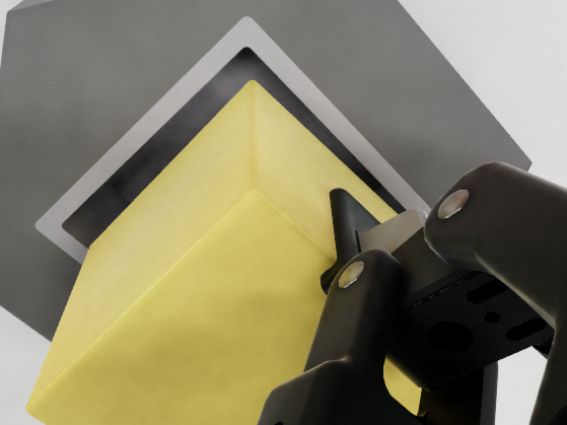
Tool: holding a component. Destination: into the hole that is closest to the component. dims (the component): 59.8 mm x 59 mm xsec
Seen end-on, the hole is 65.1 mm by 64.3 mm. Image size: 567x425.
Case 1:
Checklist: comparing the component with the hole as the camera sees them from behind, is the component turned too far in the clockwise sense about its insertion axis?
No
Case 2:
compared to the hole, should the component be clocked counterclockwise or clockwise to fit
clockwise
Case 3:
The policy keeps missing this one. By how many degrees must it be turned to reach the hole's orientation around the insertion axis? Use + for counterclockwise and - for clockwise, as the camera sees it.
-2.4°
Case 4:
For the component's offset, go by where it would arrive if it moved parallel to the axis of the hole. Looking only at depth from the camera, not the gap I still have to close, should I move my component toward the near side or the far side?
Toward the near side.
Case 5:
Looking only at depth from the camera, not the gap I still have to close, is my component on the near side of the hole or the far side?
It's on the far side.
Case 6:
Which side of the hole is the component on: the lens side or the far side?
the far side
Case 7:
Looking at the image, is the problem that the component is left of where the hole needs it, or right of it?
It's right of it.
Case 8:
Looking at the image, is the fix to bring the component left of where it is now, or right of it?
The fix is to bring it left.
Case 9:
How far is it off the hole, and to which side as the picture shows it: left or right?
3.1 mm to the right
